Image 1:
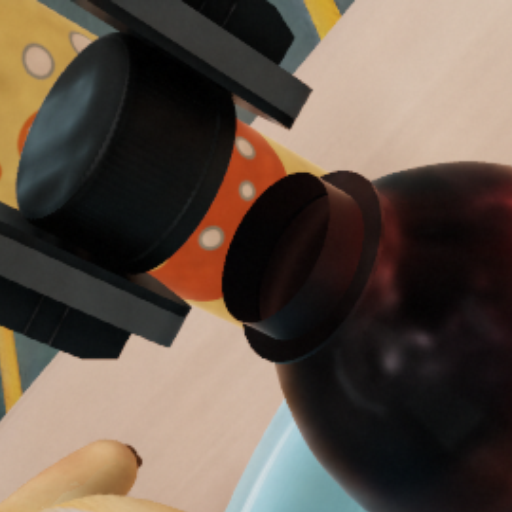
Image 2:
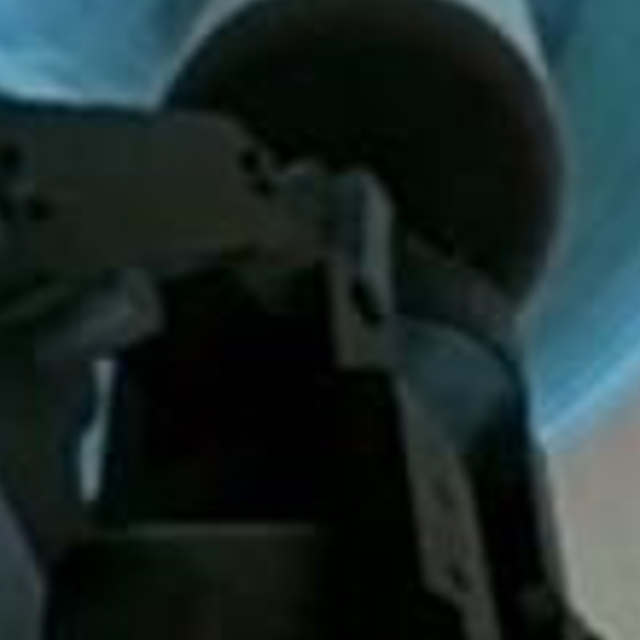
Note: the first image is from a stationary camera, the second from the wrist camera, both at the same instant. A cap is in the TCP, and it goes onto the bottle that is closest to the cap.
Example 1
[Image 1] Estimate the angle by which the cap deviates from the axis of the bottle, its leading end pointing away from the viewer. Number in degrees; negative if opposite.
-2
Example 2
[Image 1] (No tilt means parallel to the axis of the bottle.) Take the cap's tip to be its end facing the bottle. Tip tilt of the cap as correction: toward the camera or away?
As correction, the tip should be tilted 2° away from the camera.
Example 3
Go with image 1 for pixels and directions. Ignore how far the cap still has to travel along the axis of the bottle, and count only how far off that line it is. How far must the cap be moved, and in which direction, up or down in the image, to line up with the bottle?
2 mm down
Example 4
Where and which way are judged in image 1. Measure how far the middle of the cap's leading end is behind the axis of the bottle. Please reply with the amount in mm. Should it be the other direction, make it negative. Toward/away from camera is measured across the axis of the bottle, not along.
+6
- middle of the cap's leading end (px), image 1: [171, 178]
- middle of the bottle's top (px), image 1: [307, 264]
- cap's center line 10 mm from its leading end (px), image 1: [114, 148]
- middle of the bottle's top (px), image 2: [347, 294]
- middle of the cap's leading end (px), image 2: [393, 365]
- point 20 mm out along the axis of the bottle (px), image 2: [340, 363]
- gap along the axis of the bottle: 24 mm
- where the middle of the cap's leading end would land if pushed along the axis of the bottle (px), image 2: [395, 282]
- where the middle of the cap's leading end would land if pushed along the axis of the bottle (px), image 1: [293, 243]
